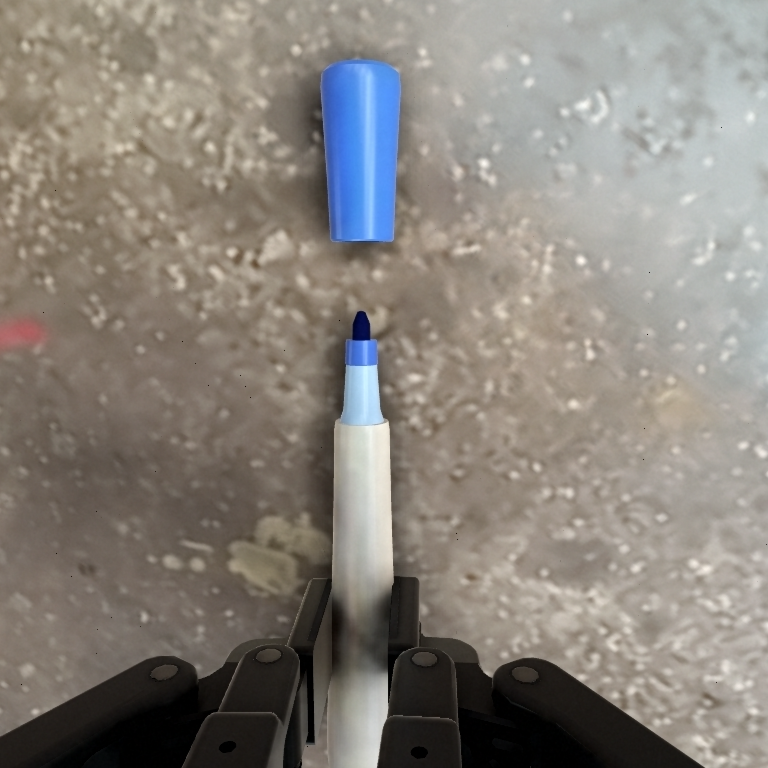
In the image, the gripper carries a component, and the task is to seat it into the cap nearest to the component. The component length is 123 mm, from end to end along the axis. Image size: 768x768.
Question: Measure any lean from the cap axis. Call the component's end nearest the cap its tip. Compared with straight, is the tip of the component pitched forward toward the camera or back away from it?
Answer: The tip is pitched back away from the camera.
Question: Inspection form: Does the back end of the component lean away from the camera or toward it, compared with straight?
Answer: The back end leans 5.2° toward the camera.
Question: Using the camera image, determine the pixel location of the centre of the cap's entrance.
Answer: (362, 241)
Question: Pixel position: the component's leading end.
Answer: (361, 310)
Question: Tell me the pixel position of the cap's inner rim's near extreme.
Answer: (362, 241)
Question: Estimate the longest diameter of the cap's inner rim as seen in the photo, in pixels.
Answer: 48 px
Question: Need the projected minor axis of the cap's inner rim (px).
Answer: 1 px
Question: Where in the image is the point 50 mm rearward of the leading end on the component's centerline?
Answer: (362, 508)
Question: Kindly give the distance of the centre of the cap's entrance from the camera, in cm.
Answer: 14.1 cm
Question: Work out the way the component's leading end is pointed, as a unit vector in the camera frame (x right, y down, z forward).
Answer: [0.00, -0.99, -0.13]
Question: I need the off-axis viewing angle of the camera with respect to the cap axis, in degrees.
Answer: 89.1°
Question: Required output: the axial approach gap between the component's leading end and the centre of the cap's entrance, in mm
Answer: 16.3 mm
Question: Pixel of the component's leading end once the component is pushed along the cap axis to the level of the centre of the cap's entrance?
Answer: (360, 241)
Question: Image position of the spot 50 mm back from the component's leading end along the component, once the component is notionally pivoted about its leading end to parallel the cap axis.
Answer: (363, 501)
